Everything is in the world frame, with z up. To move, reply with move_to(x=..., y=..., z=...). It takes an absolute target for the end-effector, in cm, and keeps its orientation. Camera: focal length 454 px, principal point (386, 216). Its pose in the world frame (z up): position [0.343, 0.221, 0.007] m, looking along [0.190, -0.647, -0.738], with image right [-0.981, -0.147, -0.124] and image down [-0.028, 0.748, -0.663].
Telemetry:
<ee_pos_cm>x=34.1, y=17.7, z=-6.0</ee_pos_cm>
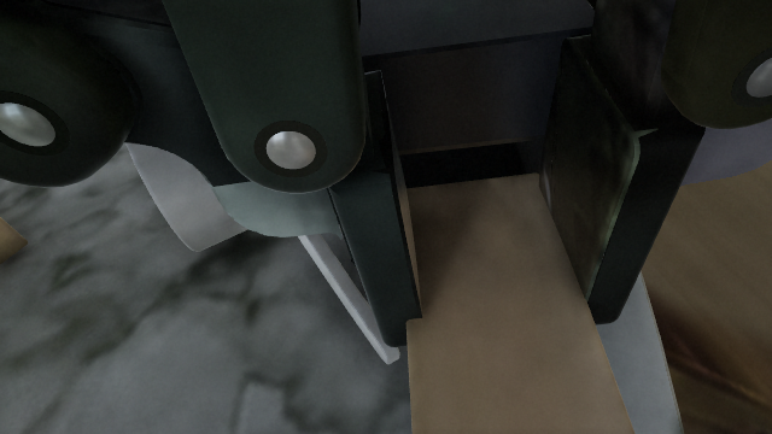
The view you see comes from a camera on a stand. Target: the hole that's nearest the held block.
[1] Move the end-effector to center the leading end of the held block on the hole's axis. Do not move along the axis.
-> move_to(x=34.1, y=17.7, z=-5.6)

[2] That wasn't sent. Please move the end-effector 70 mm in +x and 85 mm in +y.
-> move_to(x=41.1, y=26.2, z=-6.0)
